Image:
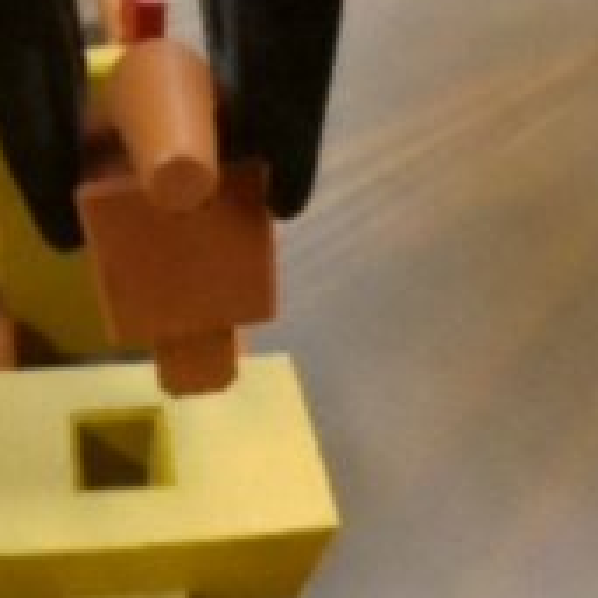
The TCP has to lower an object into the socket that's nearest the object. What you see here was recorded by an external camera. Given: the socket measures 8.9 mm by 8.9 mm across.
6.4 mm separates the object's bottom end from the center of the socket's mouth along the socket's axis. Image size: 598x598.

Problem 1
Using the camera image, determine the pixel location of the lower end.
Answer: x=197, y=376

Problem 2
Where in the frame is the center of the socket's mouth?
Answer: x=121, y=448

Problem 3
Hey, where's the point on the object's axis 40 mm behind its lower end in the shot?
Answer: x=143, y=13

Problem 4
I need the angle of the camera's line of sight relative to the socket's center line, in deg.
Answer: 34°

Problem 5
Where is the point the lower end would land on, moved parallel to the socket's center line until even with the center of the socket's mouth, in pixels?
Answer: x=190, y=412

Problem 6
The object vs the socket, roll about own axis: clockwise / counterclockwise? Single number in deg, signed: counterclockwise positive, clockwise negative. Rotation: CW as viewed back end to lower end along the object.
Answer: -4

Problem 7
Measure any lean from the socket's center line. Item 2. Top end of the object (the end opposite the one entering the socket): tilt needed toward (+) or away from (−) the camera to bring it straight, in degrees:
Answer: 2°

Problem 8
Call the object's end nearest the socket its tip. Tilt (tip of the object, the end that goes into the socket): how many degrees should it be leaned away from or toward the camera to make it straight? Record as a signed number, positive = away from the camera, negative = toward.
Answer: 2°

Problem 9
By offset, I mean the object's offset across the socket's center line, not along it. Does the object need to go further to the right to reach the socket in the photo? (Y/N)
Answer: N

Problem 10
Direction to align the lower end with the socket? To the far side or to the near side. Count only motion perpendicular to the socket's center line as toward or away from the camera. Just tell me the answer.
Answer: Near side

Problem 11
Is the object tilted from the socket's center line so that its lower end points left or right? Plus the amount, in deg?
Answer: Right, 11°

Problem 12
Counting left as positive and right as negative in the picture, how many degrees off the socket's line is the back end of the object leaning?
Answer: 11°

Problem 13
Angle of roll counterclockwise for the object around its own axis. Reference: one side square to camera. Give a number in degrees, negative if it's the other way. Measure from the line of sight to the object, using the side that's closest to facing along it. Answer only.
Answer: +1
